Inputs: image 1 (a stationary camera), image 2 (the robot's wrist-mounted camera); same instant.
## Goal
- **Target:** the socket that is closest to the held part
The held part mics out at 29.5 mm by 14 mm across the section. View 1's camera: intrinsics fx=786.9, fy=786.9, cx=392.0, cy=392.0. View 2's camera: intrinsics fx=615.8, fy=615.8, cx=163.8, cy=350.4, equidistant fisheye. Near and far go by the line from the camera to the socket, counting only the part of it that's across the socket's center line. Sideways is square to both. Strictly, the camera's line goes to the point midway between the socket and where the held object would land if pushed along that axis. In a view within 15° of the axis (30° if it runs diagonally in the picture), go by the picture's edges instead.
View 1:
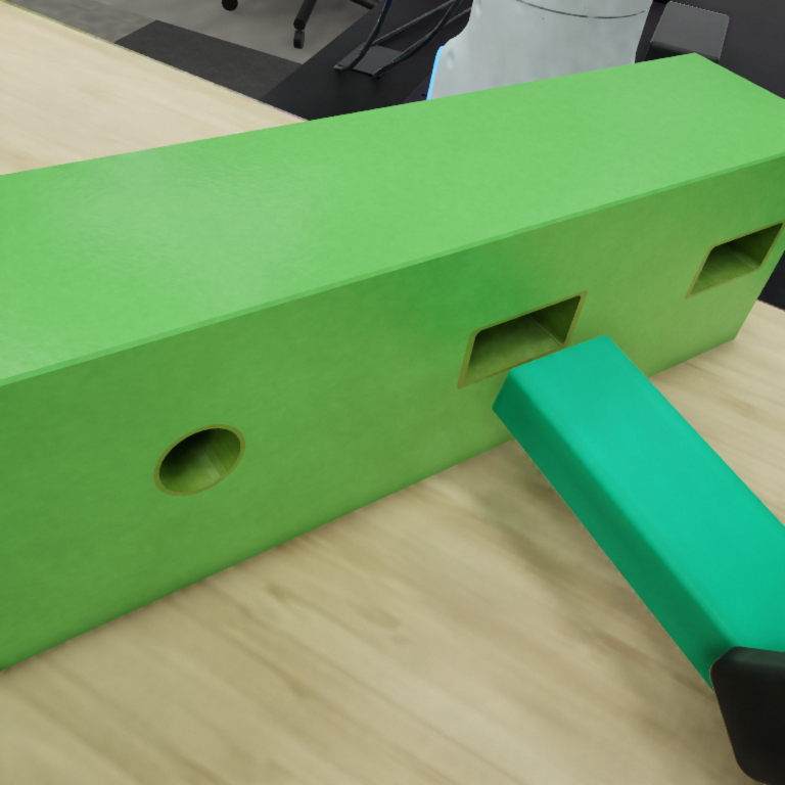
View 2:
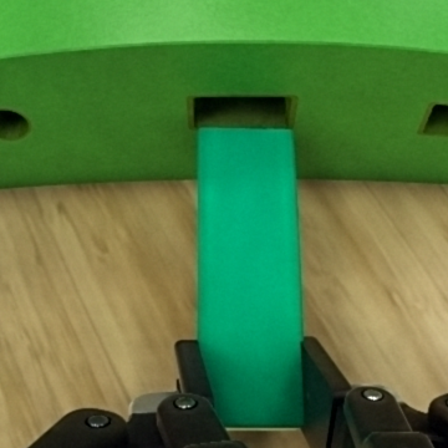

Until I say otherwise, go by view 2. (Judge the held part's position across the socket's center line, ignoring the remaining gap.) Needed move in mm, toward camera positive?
1.9 mm

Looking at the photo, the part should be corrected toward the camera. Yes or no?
Yes

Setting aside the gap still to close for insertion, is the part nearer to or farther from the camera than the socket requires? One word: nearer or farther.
farther

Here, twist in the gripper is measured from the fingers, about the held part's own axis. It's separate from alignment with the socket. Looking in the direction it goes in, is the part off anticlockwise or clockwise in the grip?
anticlockwise

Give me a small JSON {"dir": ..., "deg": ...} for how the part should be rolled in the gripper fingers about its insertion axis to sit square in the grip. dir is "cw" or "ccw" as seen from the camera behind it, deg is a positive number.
{"dir": "cw", "deg": 6}

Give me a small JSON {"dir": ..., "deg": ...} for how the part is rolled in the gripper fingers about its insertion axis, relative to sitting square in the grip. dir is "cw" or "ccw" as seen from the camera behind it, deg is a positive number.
{"dir": "ccw", "deg": 6}

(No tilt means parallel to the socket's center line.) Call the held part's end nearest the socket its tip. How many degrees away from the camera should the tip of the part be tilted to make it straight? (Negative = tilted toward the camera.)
7°

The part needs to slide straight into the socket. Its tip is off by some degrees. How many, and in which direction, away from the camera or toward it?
7 degrees, toward the camera.
